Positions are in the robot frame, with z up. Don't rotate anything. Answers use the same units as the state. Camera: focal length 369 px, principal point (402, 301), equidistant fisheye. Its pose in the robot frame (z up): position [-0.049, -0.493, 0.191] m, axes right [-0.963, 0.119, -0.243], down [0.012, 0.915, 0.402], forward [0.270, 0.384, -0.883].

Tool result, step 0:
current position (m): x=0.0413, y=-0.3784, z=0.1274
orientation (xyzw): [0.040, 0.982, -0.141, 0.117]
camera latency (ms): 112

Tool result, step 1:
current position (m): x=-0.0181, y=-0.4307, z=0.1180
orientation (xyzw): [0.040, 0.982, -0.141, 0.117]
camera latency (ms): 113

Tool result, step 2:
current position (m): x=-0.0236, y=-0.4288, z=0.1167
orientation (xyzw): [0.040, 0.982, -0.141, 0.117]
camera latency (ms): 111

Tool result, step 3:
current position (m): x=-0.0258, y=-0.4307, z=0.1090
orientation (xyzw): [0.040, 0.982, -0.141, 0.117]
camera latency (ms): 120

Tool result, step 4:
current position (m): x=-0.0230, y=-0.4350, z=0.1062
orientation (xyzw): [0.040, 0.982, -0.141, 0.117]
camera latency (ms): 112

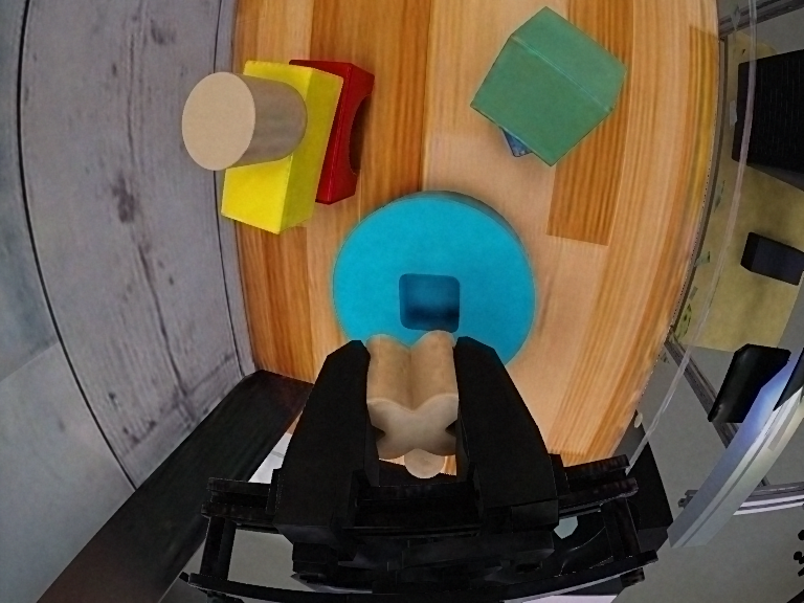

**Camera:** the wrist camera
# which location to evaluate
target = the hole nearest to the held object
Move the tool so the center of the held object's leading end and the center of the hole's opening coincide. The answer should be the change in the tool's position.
x=0.0045, y=0.0029, z=-0.0526

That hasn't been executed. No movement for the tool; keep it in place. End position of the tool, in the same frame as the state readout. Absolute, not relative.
x=-0.0230, y=-0.4350, z=0.1062

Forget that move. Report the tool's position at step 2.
x=-0.0236, y=-0.4288, z=0.1167
